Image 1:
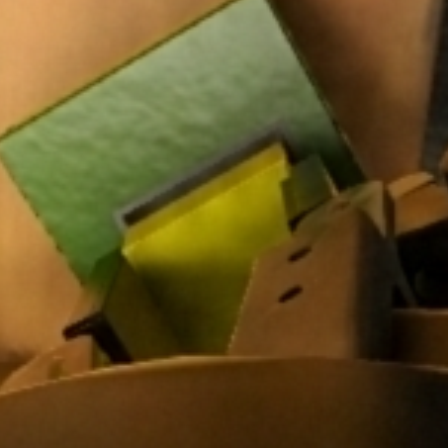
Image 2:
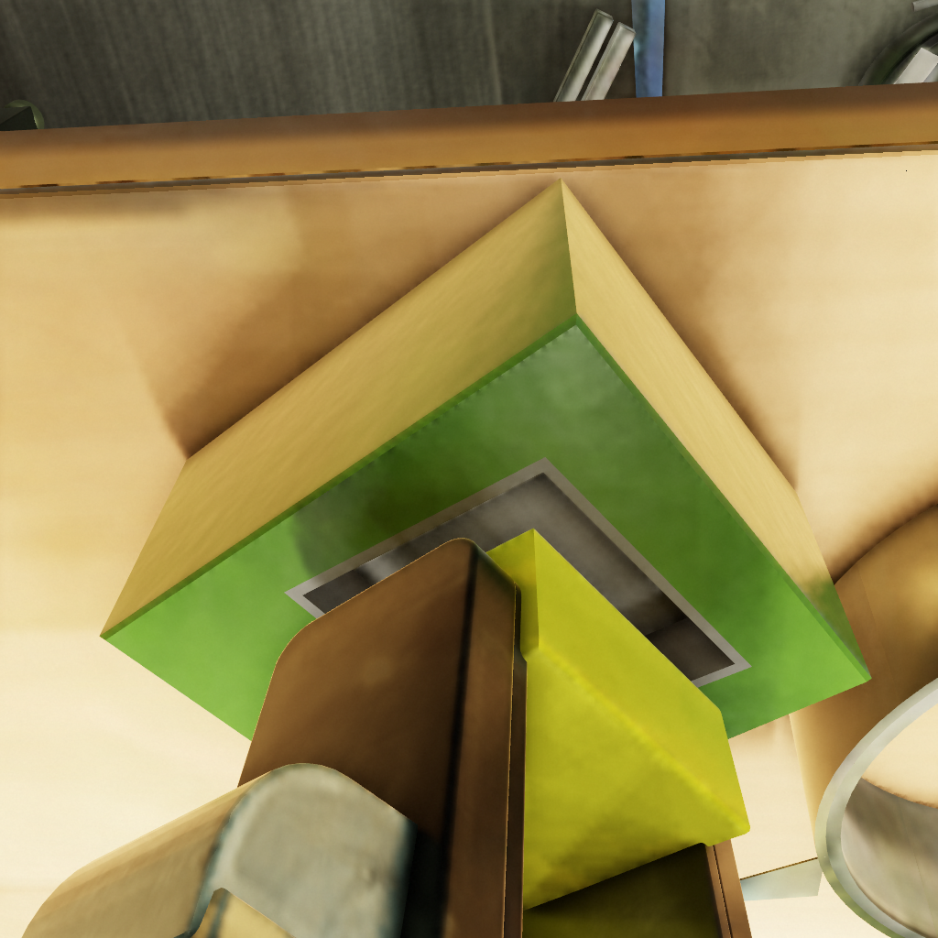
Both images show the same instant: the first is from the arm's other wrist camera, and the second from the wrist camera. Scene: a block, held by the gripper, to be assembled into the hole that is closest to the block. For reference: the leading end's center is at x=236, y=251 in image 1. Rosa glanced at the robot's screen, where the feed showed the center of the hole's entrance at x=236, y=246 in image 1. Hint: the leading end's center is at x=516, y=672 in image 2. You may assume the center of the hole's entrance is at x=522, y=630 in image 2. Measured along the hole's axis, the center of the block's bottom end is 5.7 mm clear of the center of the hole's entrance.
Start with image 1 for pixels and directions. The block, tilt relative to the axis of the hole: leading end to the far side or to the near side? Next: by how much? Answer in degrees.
1° to the near side
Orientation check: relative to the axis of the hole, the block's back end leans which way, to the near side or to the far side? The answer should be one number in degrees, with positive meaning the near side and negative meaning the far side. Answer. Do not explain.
-1
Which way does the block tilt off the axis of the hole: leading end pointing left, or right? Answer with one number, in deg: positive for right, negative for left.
-2
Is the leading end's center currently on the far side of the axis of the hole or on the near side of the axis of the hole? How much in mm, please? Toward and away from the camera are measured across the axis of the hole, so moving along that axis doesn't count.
0.6 mm to the near side
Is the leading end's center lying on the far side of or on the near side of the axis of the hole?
Near side
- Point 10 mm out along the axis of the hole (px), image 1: x=235, y=262
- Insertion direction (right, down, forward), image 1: [0.01, -0.32, 0.95]
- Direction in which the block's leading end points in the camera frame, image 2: [0.03, -0.56, 0.83]
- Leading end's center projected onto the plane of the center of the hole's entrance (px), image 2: x=516, y=629
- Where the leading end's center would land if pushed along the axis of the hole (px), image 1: x=237, y=242
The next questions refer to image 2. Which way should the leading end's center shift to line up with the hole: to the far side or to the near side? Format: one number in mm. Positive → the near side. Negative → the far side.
-0.1
